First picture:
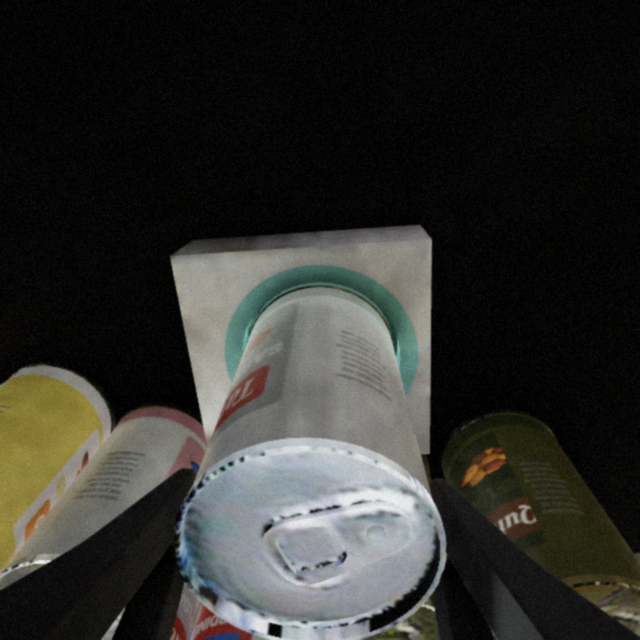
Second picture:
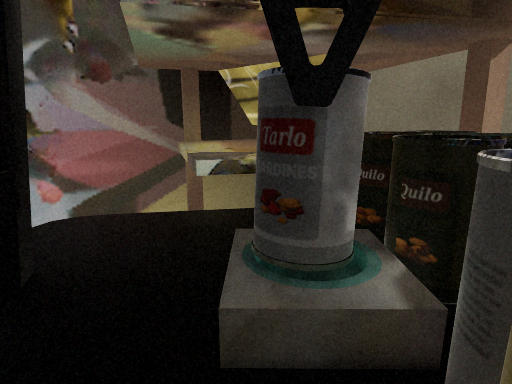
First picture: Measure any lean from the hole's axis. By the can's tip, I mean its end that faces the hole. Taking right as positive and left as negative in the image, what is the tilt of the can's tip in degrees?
-1.6°
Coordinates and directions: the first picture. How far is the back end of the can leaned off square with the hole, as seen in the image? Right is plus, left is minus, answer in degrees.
1.6°
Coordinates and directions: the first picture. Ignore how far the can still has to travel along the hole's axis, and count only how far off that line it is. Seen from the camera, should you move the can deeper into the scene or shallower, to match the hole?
Deeper
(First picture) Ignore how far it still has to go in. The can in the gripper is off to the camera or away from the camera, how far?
To the camera, 4.3 mm.
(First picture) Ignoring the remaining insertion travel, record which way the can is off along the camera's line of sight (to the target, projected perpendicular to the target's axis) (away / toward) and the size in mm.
Toward, 4.3 mm
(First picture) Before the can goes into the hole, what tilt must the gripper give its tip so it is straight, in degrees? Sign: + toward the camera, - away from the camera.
-1.7°
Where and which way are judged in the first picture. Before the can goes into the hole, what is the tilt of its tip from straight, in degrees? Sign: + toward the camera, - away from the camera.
+1.7°
